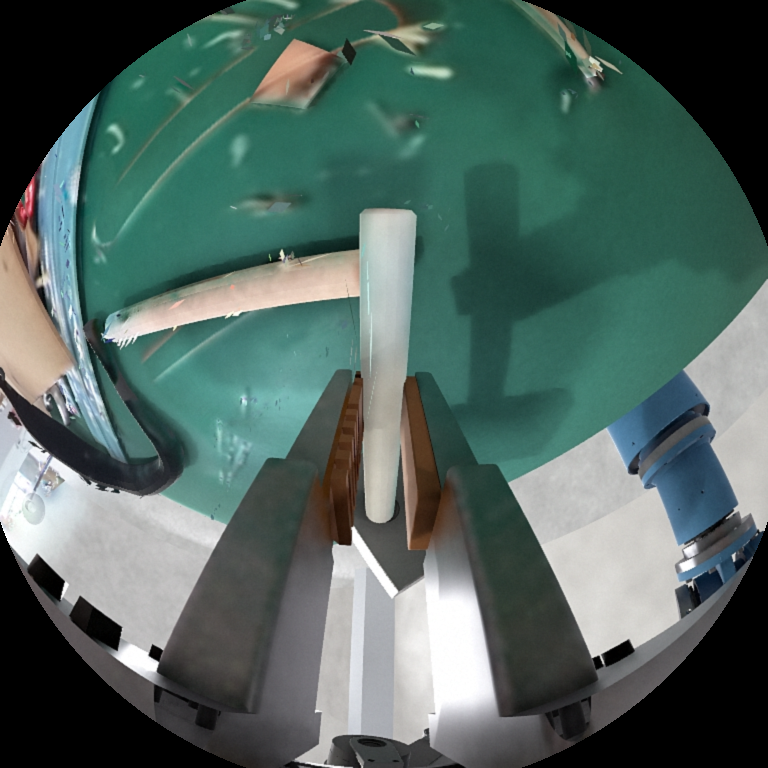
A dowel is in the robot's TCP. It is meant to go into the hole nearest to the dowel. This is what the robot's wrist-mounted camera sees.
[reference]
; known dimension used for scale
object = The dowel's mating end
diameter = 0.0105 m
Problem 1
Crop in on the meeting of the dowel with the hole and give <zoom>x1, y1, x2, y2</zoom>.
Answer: <zoom>340, 450, 440, 550</zoom>
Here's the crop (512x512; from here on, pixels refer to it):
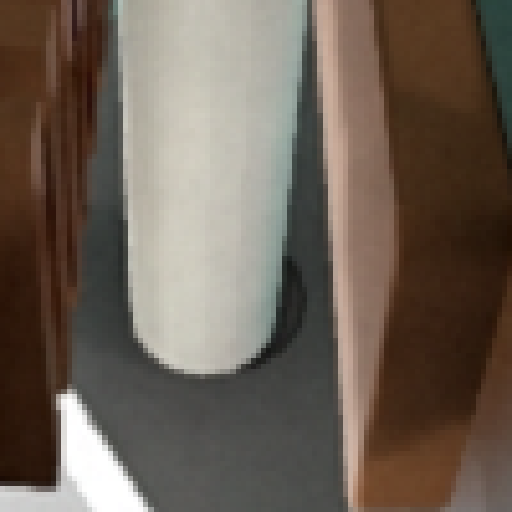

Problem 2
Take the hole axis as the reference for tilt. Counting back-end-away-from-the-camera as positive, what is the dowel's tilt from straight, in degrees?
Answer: 9 degrees

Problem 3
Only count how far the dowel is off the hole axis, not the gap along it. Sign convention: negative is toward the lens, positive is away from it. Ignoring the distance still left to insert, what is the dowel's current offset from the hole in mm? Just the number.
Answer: -2.5

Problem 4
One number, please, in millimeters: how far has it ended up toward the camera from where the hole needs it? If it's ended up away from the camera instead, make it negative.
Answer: +2.5 mm

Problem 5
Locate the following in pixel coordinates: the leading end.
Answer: [203, 319]

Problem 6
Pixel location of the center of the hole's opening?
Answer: [225, 298]

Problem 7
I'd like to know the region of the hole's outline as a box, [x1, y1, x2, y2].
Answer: [151, 232, 300, 366]

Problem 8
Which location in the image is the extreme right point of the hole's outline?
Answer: [300, 301]

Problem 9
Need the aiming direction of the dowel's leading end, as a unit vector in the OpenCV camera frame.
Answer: [-0.03, 0.83, 0.55]

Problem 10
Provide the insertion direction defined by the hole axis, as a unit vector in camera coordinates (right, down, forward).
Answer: [-0.02, 0.73, 0.68]

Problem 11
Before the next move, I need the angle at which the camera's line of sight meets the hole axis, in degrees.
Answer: 22

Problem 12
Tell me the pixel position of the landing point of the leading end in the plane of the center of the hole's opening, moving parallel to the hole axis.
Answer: [203, 326]
